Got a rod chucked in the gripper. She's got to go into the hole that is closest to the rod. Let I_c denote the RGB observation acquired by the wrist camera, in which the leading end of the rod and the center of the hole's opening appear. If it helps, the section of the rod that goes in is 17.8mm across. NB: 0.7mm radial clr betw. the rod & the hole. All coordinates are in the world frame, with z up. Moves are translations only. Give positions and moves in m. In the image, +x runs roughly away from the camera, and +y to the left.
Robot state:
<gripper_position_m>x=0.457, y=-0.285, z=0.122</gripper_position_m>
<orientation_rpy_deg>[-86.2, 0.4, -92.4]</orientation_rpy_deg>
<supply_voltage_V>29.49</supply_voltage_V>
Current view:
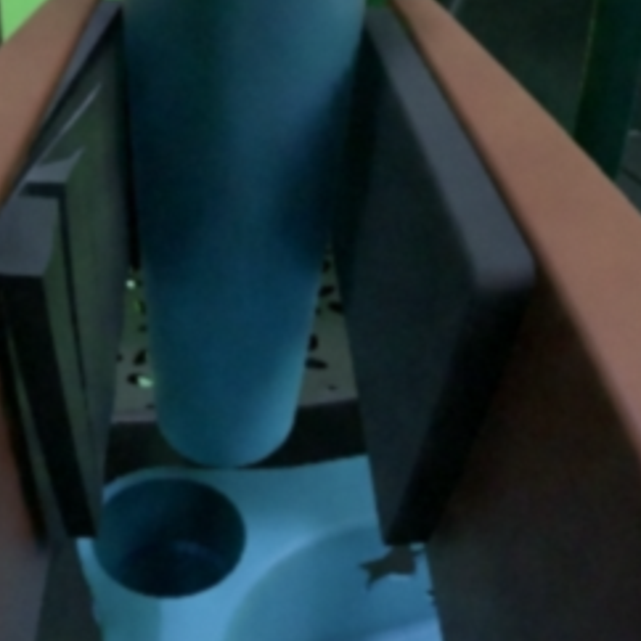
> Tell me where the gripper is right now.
x=0.457, y=-0.285, z=0.122
